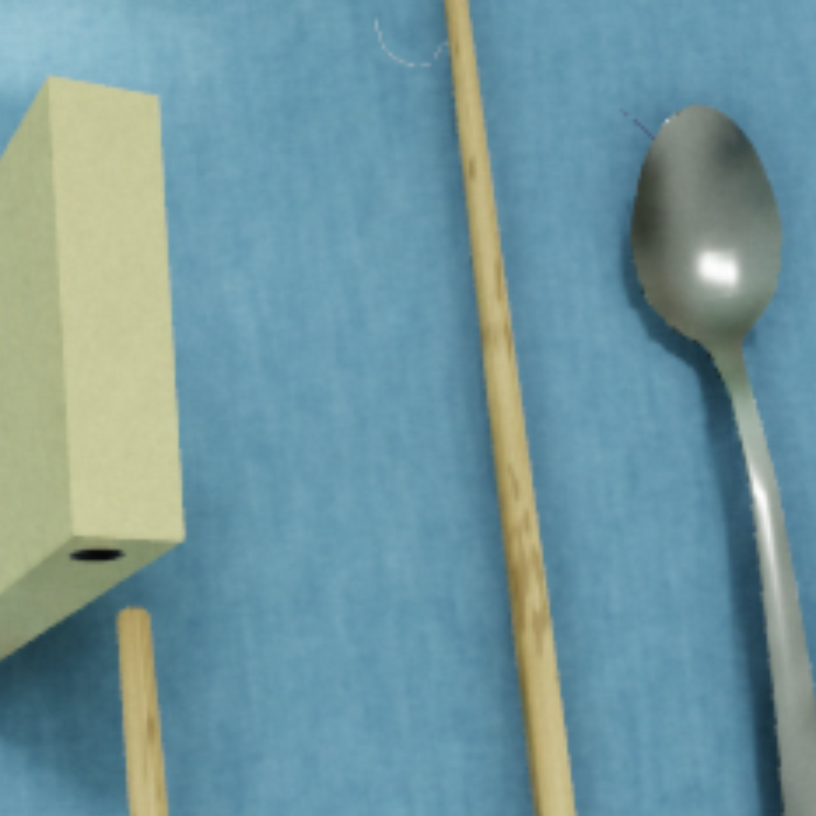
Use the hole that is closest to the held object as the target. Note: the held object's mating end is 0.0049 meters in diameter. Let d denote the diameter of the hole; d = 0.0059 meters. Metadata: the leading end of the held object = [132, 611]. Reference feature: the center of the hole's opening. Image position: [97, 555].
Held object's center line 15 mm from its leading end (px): [142, 728]
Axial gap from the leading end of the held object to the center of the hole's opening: 7 mm
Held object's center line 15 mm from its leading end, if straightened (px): [139, 733]

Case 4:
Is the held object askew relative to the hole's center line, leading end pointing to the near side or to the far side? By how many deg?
Far side, 10.5 degrees

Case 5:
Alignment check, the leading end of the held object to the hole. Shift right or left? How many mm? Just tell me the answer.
Left, 4 mm

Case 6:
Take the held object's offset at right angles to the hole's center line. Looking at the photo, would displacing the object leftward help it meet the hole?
Yes
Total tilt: 10.6 degrees
